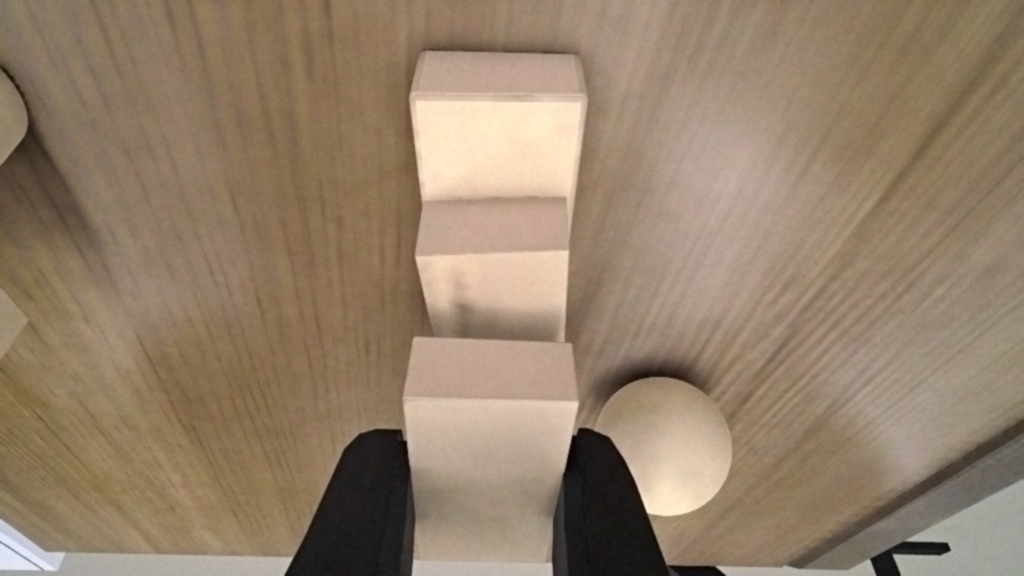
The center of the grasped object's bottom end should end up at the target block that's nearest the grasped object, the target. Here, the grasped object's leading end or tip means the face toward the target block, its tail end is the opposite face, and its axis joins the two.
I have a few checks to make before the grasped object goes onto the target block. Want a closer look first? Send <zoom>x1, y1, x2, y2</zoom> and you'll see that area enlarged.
<zoom>260, 70, 690, 500</zoom>
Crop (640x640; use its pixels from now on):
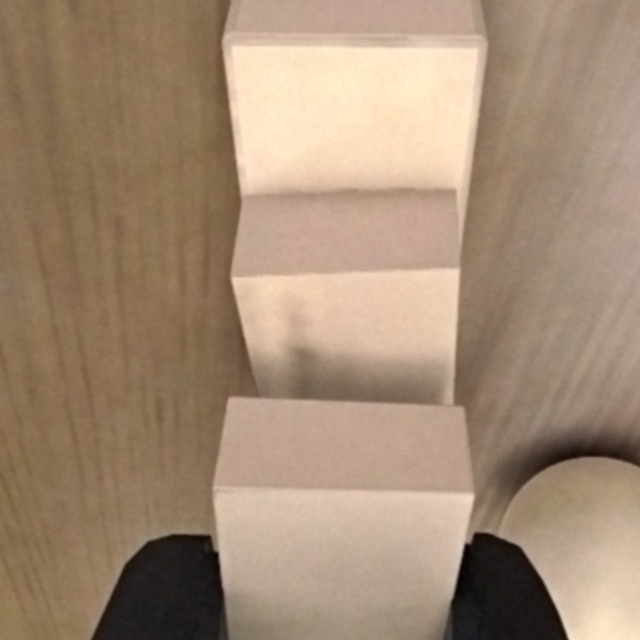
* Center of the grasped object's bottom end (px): [339, 544]
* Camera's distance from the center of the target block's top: 13.2 cm
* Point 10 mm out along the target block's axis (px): [357, 474]
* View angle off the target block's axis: 56 degrees
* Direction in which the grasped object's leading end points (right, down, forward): [-0.01, -0.66, 0.75]
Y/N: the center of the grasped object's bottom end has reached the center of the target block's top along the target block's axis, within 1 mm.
No
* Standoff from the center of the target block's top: 14 mm
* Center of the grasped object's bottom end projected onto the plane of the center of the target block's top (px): [339, 462]
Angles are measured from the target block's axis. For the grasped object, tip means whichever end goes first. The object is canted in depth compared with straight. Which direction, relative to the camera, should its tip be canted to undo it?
Toward the camera
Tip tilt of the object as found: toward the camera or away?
As found, the tip is tilted 8° away from the camera.
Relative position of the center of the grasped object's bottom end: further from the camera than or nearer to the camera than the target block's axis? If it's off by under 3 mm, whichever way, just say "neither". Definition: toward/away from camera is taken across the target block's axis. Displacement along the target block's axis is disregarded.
Further
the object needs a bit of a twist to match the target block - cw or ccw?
ccw
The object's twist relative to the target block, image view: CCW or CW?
CW
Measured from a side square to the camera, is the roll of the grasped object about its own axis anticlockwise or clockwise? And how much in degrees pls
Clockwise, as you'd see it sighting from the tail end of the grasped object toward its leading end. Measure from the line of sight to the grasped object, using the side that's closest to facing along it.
1 degree clockwise
